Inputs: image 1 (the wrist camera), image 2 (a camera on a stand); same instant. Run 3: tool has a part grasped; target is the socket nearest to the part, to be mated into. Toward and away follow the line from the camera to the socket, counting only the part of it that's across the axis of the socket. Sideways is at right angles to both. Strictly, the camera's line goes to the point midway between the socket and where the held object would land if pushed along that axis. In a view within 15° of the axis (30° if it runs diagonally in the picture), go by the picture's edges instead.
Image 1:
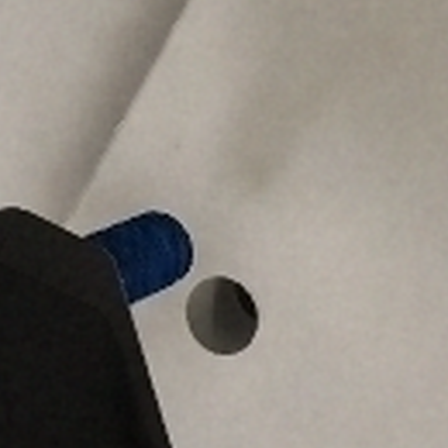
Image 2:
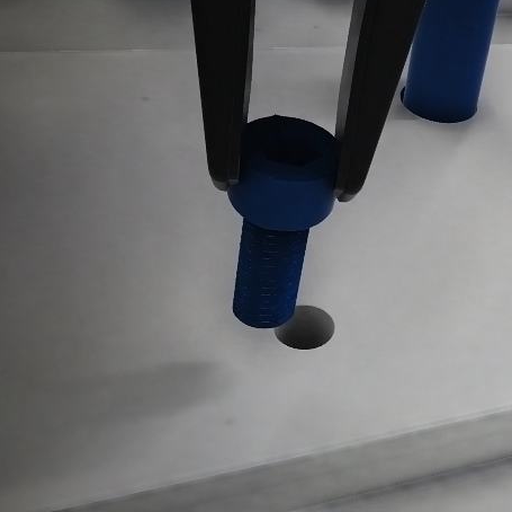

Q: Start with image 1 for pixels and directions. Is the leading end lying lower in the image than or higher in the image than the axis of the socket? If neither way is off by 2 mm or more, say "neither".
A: Higher
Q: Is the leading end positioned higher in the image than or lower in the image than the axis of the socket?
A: Higher
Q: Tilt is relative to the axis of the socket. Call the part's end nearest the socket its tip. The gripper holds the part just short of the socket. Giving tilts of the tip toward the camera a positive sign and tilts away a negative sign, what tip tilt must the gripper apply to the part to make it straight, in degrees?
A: -4°
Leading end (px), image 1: (160, 248)
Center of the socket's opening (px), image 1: (220, 315)
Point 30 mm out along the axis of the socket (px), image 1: (90, 391)
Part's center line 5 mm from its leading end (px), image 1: (135, 258)
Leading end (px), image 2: (263, 308)
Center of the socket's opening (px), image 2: (304, 326)
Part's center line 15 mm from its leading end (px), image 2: (277, 227)
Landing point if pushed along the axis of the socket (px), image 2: (259, 368)
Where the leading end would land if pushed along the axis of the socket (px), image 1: (209, 226)
